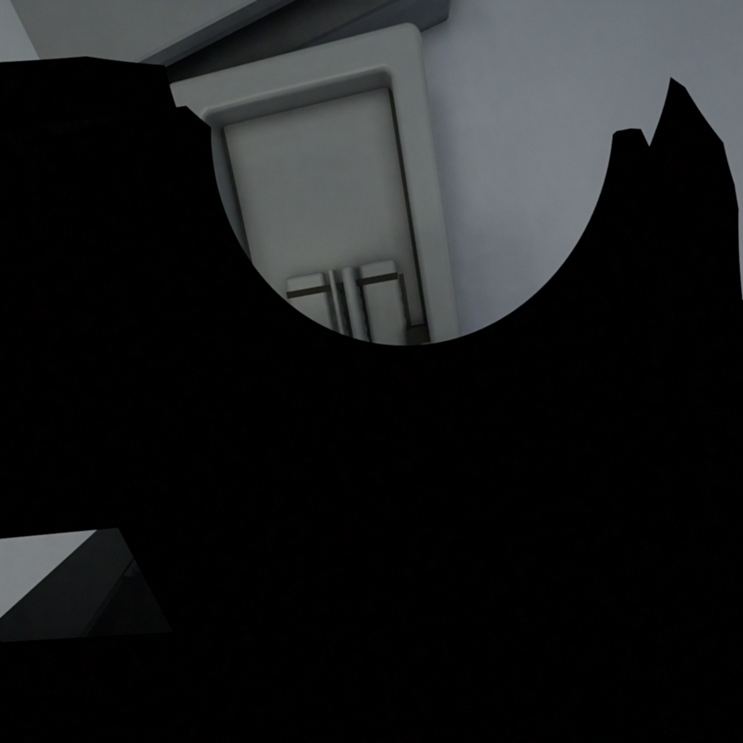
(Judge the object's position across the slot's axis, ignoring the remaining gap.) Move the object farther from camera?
Yes

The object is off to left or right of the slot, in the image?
Right

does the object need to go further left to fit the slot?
yes

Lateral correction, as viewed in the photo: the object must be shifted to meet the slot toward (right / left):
Left

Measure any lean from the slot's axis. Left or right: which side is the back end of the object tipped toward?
Left

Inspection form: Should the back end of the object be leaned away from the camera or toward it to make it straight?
The back end should be leaned 6° away from the camera.

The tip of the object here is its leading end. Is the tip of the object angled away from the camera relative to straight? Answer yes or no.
yes
